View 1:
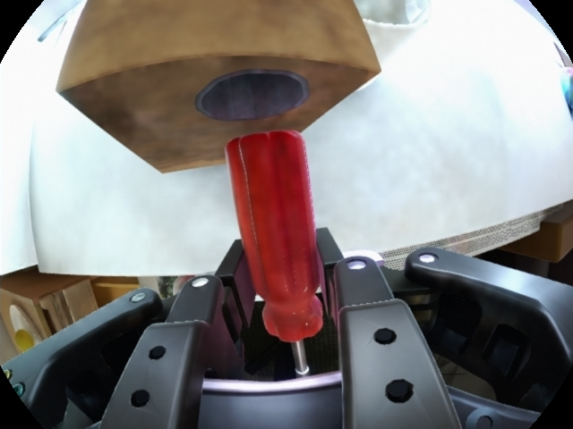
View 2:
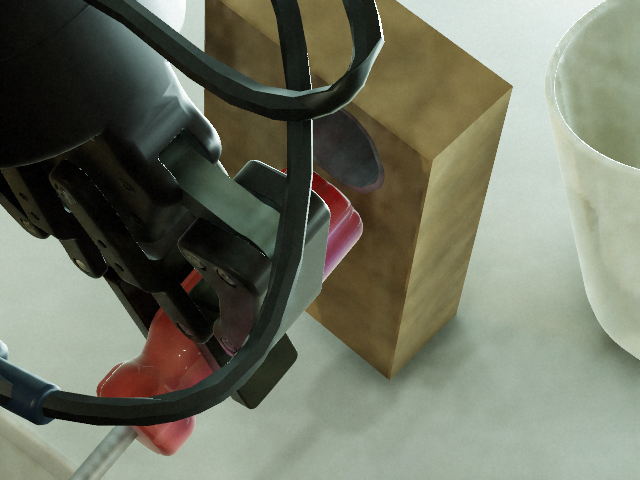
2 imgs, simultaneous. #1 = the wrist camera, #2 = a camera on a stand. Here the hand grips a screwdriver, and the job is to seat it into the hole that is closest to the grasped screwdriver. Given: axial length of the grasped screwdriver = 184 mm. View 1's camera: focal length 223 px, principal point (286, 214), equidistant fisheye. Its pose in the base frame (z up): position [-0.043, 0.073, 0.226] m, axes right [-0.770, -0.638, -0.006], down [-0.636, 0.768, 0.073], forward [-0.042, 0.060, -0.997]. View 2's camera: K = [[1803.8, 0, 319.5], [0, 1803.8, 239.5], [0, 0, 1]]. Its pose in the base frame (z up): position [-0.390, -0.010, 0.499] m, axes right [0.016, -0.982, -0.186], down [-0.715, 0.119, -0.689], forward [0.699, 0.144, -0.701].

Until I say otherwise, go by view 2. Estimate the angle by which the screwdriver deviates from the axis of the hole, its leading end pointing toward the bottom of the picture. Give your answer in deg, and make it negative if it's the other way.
-7
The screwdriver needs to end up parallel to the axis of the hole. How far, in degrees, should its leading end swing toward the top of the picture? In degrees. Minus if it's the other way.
-7
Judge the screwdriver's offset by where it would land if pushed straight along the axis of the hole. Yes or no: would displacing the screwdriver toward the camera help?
Yes
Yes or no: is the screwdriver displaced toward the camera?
No
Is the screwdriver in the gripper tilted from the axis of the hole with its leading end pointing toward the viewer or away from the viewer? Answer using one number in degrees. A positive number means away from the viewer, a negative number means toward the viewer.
-9
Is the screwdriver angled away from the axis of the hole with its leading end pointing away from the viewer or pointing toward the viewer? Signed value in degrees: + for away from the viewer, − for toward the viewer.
-9
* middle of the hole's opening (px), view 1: (252, 100)
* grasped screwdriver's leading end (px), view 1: (263, 134)
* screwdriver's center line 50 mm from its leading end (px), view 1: (282, 258)
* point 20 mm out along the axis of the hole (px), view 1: (260, 160)
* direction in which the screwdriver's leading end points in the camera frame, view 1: [-0.14, -0.96, -0.26]
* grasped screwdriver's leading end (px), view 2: (328, 194)
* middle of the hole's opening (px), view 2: (335, 141)
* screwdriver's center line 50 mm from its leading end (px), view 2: (216, 324)
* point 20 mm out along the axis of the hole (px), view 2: (287, 183)
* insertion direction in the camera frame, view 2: [0.67, -0.61, 0.42]
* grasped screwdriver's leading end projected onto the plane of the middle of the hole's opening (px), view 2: (346, 178)
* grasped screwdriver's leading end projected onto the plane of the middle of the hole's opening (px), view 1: (260, 115)
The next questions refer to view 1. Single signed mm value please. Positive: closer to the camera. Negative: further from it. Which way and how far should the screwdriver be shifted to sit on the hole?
14
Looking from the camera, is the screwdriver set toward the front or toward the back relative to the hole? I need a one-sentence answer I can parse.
It is set toward the back.
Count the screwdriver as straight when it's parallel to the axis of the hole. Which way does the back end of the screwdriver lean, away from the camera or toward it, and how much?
Away from the camera, 11 degrees.
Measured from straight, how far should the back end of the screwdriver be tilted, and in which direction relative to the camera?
11°, toward the camera
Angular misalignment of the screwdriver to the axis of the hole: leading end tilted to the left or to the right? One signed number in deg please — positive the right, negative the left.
-1
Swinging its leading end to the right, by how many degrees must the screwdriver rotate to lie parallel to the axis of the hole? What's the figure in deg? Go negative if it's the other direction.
1
